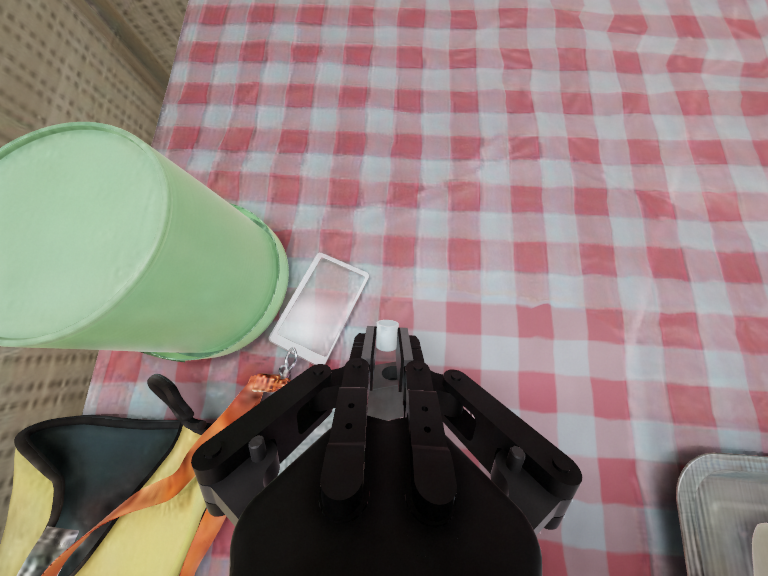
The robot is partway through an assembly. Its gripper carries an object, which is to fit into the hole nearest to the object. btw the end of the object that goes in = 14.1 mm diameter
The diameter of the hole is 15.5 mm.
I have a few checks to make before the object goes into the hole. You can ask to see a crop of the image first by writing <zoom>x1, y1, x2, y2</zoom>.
<zoom>350, 280, 450, 380</zoom>
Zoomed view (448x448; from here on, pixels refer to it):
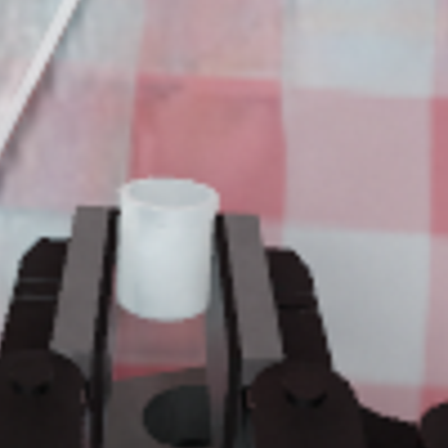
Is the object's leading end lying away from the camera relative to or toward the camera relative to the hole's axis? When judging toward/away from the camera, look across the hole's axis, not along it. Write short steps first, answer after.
Leading end at [163, 303], hole at [192, 415]
Gap along the axis ≈ 18.3 mm
Pushed straight in, it lands at [168, 405]
Its miss has a component of 11.3 px away from the camera
Scale that way ≈ 4.07 px/mm
Offset = 11.3 / 4.07 = 2.8 mm
So: Away
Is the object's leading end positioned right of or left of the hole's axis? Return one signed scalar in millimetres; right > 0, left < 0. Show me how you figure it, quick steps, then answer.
Leading end at [163, 303], hole at [192, 415]
Gap along the axis ≈ 18.3 mm
Pushed straight in, it lands at [168, 405]
Its miss has a component of 23.5 px left
Scale that way ≈ 6.45 px/mm
Offset = 23.5 / 6.45 = 3.6 mm
So: -3.6
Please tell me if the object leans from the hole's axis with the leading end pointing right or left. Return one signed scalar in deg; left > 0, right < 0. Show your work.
Leading end at [163, 303]
10 mm back along its center line: [166, 240]
If it were straight, that would be at [160, 244]
The difference has a component of 6.5 px right
At about 6.72 px/mm, that's 6.5 / 6.72 = 1.0 mm
Its rear end leans asin(1.0 / 10) = 6° that way, so its leading end points left
So: 6
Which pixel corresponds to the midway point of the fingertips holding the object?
[163, 289]
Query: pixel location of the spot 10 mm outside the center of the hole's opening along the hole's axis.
[189, 359]
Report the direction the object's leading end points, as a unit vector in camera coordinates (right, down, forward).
[-0.05, 0.98, 0.19]
